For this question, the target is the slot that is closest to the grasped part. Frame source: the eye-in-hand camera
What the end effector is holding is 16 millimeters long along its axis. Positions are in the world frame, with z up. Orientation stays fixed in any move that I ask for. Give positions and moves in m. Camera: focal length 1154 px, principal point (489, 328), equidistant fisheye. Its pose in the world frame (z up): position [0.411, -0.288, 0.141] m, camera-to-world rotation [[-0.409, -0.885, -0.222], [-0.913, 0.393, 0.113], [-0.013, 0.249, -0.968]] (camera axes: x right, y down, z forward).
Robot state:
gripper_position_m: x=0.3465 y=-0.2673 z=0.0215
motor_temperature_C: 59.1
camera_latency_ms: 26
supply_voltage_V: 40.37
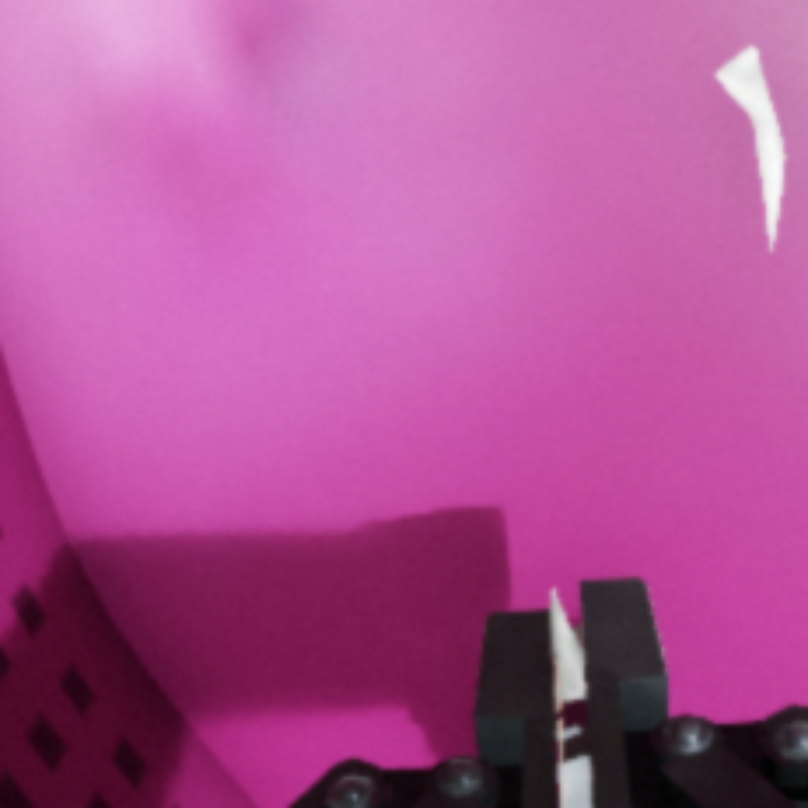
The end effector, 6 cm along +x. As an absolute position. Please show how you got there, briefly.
Now at x=0.3465 y=-0.2673 z=0.0215
Move by x=0.0600 y=0.0000 z=0.0000
x: 0.3465 + 0.0600 = 0.4065
y: -0.2673 + 0.0000 = -0.2673
z: 0.0215 + 0.0000 = 0.0215
Answer: x=0.4065 y=-0.2673 z=0.0215
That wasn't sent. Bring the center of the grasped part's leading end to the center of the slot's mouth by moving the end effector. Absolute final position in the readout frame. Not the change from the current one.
x=0.3414 y=-0.2642 z=0.0200
